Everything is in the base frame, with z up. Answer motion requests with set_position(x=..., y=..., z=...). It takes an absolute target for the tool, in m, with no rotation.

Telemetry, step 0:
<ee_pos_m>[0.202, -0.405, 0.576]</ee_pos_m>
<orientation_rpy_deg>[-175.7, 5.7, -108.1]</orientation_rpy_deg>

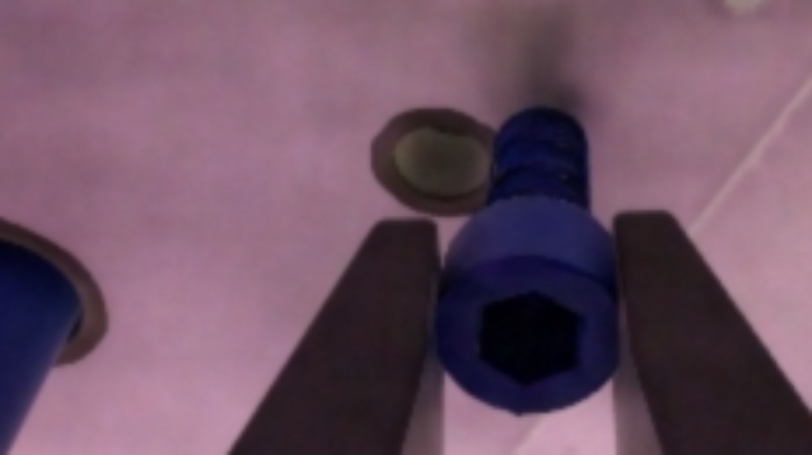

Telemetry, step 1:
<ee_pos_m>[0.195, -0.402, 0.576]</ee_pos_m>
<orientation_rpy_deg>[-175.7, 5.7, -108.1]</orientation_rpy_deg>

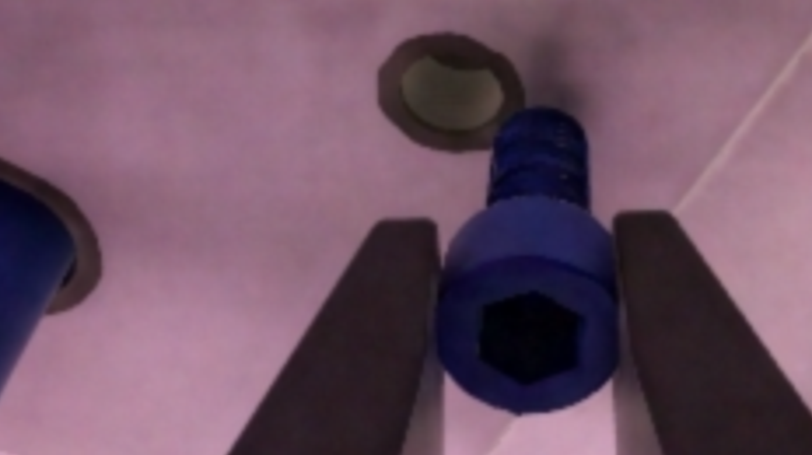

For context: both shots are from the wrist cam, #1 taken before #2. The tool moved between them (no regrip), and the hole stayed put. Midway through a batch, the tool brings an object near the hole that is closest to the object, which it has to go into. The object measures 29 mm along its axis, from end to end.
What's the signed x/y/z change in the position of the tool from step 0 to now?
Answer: [-0.007, 0.003, 0.000]
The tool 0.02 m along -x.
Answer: set_position(x=0.175, y=-0.402, z=0.576)
